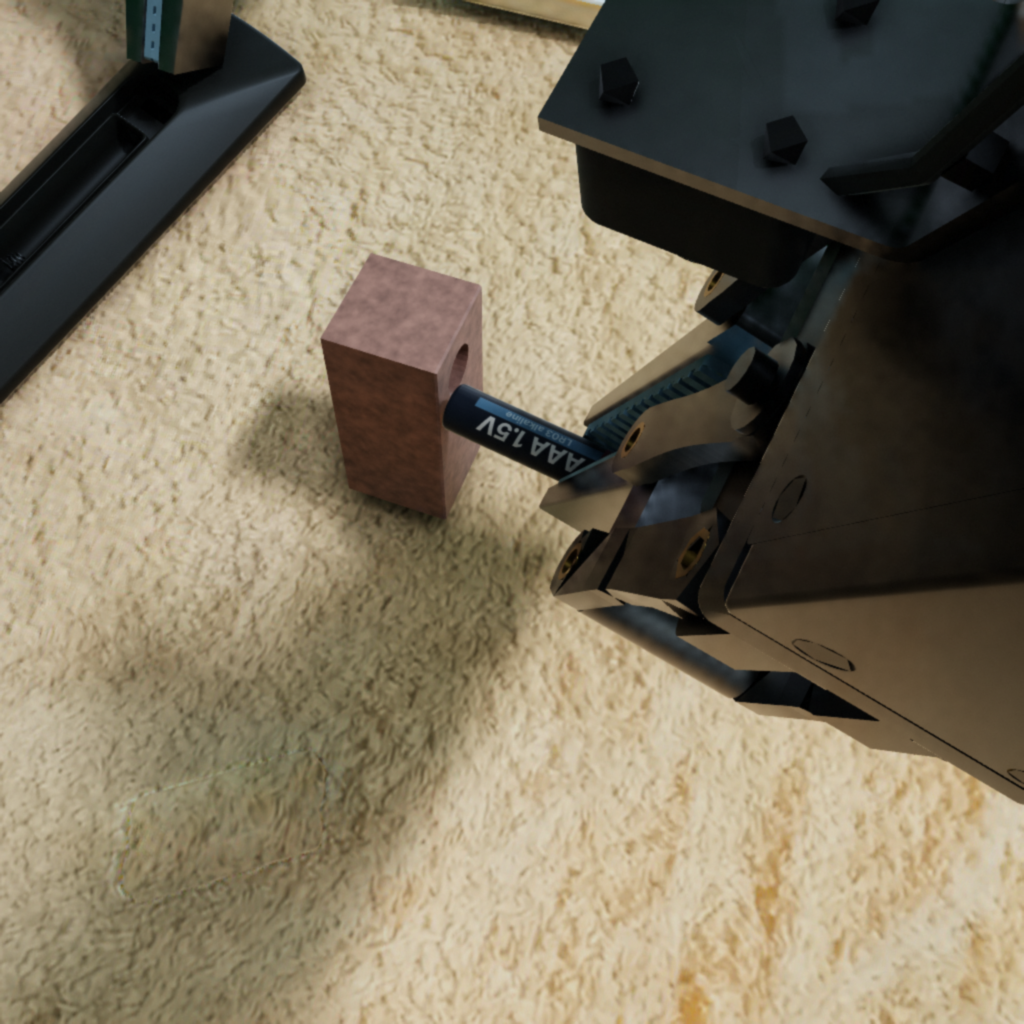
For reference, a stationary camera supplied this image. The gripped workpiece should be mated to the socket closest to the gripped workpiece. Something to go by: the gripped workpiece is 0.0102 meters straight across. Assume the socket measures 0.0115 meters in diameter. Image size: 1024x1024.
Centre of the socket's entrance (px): (458, 369)
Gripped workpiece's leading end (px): (452, 405)
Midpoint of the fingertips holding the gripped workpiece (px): (620, 481)
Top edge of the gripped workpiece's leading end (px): (462, 382)
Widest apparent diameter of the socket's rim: 54 px
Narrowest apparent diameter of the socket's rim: 13 px
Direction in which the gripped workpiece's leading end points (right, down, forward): [-0.88, -0.42, 0.20]
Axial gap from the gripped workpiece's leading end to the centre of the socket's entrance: 2.9 mm
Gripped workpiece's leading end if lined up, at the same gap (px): (471, 373)
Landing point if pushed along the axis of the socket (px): (439, 401)
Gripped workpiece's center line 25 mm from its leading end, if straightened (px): (565, 440)

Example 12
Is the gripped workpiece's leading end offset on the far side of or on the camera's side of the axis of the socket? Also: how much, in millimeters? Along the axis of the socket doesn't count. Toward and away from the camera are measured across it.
Camera's side, 7.7 mm

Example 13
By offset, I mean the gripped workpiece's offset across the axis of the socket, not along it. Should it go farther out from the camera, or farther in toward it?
Farther out from the camera, 7.7 mm.

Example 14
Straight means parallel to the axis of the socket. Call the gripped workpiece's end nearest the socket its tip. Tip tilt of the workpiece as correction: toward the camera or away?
As correction, the tip should be tilted 3° toward the camera.

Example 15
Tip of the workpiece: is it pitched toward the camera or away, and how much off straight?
Away, 3°

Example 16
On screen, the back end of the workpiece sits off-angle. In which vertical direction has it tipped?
Down

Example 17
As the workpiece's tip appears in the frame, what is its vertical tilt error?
Tip tilted up
